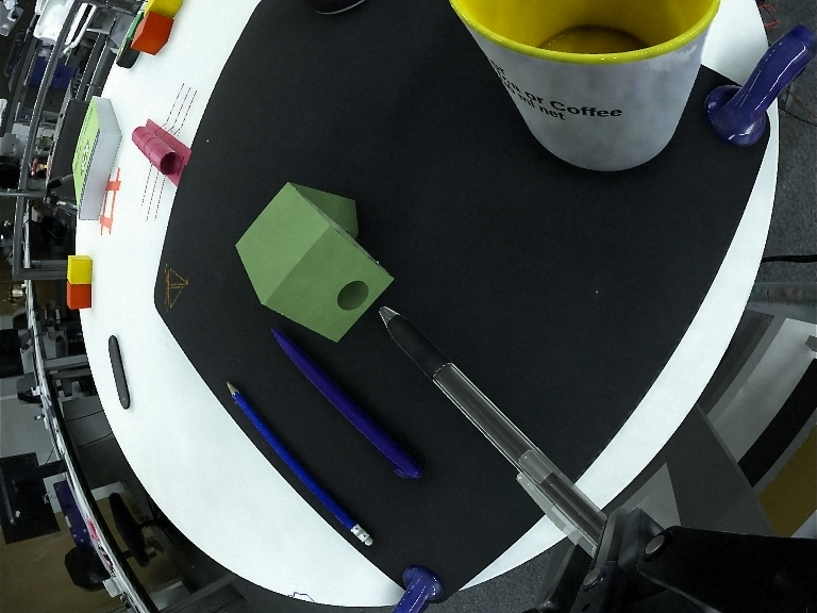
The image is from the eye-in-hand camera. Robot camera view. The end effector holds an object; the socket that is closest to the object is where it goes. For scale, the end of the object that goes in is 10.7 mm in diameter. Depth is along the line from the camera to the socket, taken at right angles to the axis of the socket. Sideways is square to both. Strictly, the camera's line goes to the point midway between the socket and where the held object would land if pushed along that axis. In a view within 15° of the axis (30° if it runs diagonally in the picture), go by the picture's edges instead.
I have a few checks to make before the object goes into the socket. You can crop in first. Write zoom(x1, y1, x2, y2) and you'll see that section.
zoom(300, 230, 450, 380)
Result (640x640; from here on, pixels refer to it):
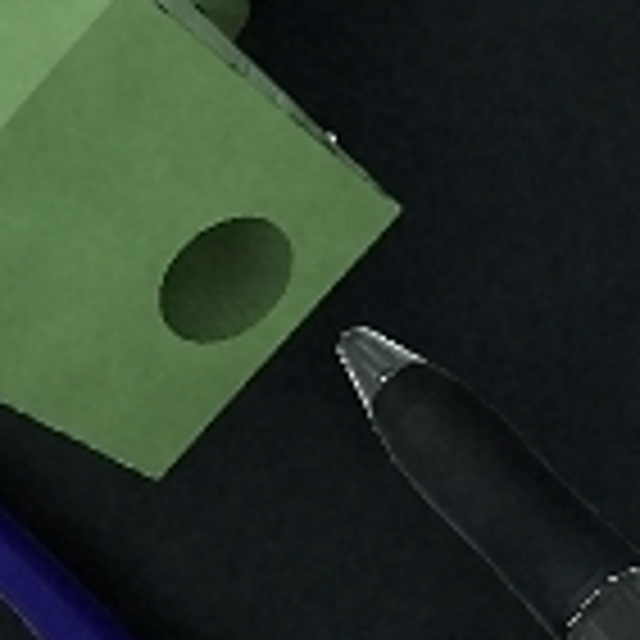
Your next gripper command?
Tilt the object's tail end 5.2° toward the viewer, pivoting on its leading end. Move the object 6 mm to the left and 4 mm toward the viewer. Then guide it straight in.
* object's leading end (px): (351,339)
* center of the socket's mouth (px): (227,281)
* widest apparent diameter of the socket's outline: 149 px
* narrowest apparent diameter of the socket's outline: 106 px
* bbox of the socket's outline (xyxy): [159, 217, 293, 342]
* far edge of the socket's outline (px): (261,320)
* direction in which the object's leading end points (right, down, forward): [-0.60, -0.59, 0.55]
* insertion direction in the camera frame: [-0.55, -0.56, 0.62]
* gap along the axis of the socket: 14 mm
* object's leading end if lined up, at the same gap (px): (289,356)
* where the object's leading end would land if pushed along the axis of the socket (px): (286,266)
